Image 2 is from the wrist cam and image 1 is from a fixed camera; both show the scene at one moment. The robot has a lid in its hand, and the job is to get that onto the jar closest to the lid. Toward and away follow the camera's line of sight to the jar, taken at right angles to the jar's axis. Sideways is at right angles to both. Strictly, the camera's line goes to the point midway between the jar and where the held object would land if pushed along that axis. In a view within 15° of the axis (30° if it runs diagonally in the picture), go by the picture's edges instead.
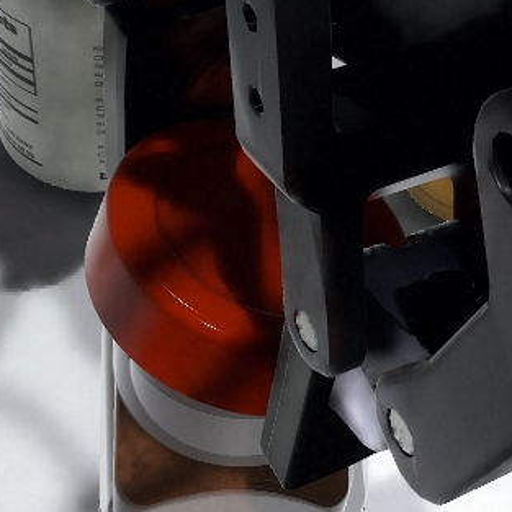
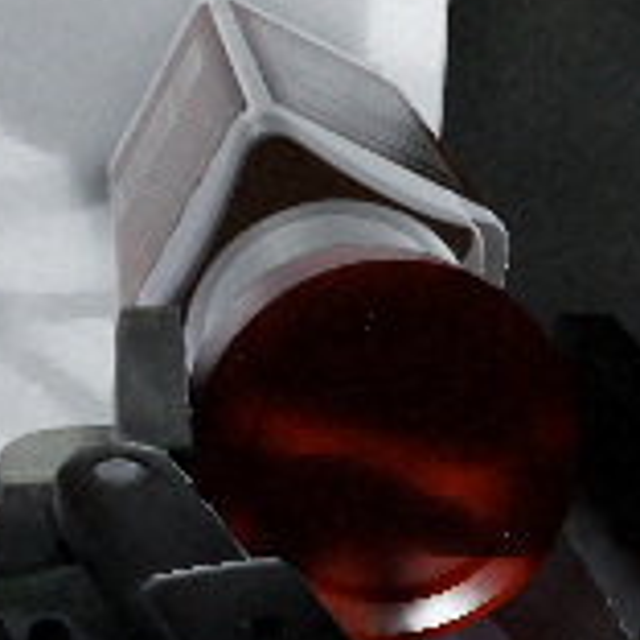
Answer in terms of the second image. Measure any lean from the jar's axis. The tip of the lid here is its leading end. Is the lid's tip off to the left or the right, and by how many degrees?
The left, 6°
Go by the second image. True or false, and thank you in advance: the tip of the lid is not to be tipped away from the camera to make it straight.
True
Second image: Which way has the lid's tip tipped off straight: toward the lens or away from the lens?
Away from the lens, by 14°.
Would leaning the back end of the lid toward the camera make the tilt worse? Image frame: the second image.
Yes
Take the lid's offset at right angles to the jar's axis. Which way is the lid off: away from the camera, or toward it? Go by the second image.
away
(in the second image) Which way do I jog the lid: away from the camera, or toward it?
toward
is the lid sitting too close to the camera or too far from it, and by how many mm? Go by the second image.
too far from the camera, 2.2 mm
